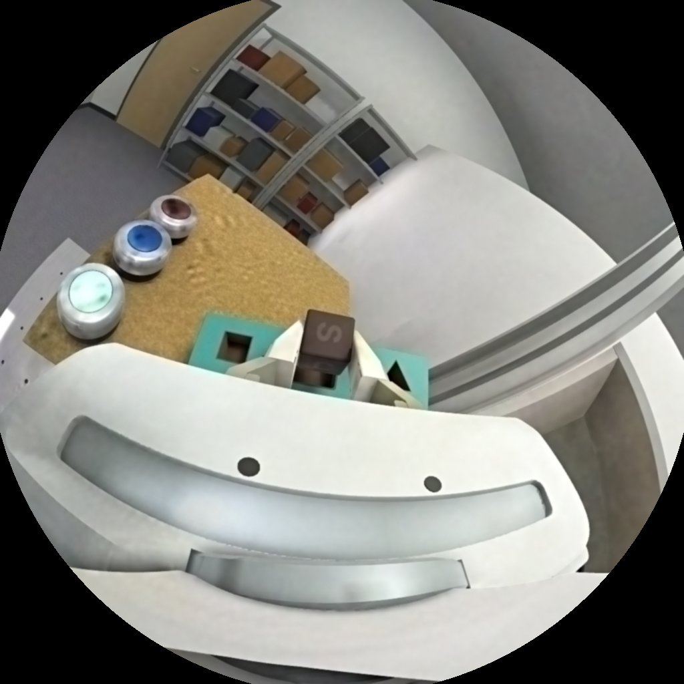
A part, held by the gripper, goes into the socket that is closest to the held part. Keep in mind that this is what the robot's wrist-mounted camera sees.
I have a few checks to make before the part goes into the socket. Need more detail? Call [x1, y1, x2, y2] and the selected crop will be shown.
[260, 300, 370, 410]
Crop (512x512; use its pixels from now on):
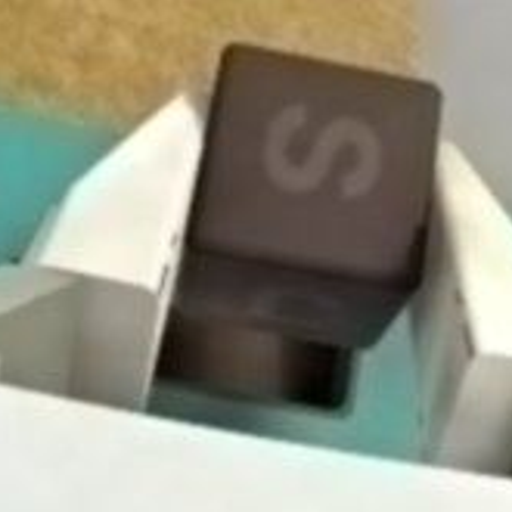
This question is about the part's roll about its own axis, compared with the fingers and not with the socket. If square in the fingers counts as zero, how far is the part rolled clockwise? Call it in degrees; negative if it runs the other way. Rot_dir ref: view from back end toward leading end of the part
-1
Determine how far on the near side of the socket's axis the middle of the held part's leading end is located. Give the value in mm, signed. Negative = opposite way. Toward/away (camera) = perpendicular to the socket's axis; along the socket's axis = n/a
-4
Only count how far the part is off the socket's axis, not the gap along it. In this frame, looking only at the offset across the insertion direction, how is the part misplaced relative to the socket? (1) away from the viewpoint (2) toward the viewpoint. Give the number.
1
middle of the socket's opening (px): (261,300)
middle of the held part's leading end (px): (288,242)
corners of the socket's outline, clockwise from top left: (183,192), (369,230), (344,412), (146,374)
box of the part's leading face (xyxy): [172, 135, 396, 354]
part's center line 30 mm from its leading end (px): (319,162)
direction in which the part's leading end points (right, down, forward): [-0.21, 0.39, 0.89]
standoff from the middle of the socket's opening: 18 mm
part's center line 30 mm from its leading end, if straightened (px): (319,160)
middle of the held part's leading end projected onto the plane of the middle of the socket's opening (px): (274,281)
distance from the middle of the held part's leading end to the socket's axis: 4 mm
